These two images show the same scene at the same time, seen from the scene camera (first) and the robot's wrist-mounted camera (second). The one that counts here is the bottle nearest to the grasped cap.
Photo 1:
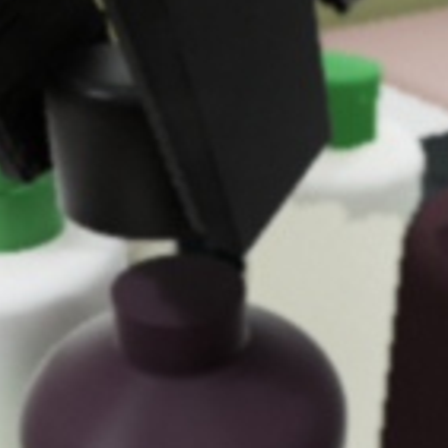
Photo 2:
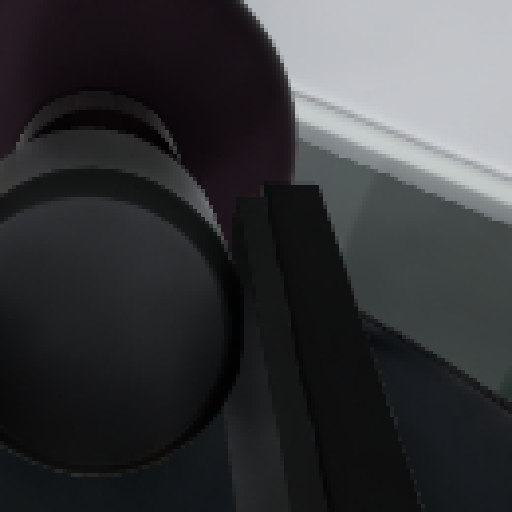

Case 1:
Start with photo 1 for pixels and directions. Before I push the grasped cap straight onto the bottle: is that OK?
No. Swing the grasped cap's rear end 2° left and 3° toward the camera, pivoting on its leading end. Move the grasped cap 2.2 mm right. Then guide it straight on.
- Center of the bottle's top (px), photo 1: [179, 287]
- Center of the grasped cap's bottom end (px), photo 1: [159, 199]
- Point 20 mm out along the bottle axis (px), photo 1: [171, 192]
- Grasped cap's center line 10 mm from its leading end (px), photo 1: [156, 144]
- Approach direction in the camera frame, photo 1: [-0.03, 0.80, 0.60]
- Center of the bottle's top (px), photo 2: [97, 197]
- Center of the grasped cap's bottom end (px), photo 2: [88, 259]
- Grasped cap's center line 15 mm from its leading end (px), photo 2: [90, 301]
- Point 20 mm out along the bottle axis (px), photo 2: [101, 250]
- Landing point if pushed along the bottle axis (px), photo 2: [86, 208]
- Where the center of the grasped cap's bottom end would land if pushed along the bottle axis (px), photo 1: [167, 288]
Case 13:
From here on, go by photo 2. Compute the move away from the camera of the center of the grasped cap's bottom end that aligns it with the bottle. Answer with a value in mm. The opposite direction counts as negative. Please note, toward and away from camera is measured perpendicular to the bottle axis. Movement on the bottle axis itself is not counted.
-1.5
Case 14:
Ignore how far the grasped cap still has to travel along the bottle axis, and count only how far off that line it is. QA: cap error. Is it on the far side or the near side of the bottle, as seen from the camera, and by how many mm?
Far side, 1.5 mm
